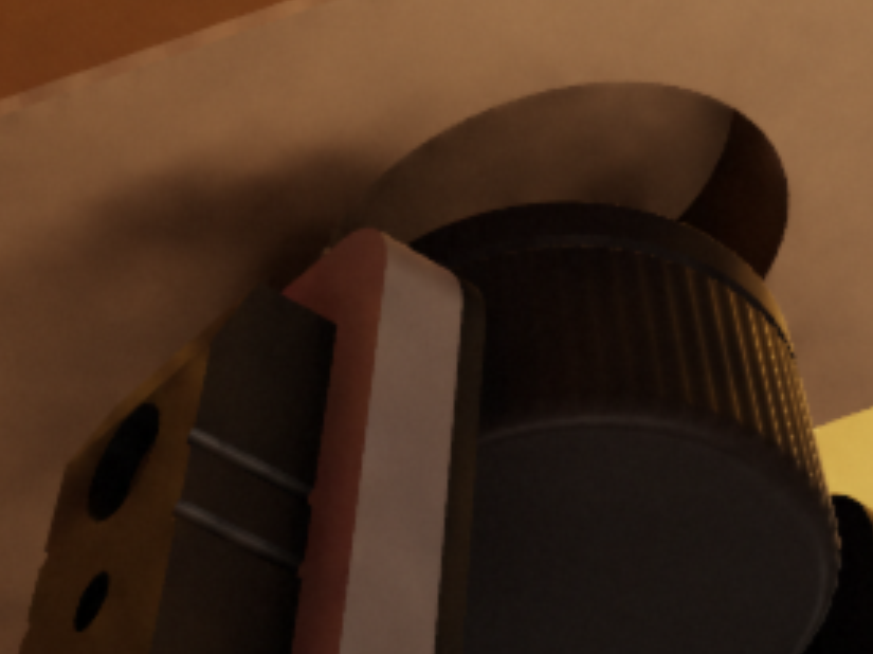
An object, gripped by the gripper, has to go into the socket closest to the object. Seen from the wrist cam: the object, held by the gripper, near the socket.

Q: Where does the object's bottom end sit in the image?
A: [551, 382]
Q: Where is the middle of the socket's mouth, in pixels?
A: [554, 267]
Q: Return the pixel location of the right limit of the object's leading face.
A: [785, 322]
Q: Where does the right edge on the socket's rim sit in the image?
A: [786, 176]
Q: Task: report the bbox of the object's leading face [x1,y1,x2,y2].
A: [309, 196, 789, 545]
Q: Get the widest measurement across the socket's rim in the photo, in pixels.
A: 500 px
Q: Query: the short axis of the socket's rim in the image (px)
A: 314 px
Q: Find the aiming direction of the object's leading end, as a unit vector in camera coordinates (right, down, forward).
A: [-0.05, -0.57, 0.82]
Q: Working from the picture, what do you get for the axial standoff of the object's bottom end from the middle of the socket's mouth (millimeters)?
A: 7.5 mm
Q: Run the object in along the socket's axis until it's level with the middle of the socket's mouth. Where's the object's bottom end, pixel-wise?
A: [517, 293]
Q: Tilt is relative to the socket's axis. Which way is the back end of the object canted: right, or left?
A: It's canted left.
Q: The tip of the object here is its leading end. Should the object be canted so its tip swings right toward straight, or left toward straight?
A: Left
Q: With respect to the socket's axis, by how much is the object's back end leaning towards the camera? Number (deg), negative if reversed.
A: 10
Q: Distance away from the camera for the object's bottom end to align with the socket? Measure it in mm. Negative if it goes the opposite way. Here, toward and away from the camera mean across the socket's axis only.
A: -1.2
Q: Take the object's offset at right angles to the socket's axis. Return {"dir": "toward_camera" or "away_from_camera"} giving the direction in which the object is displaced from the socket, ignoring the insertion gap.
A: {"dir": "away_from_camera"}
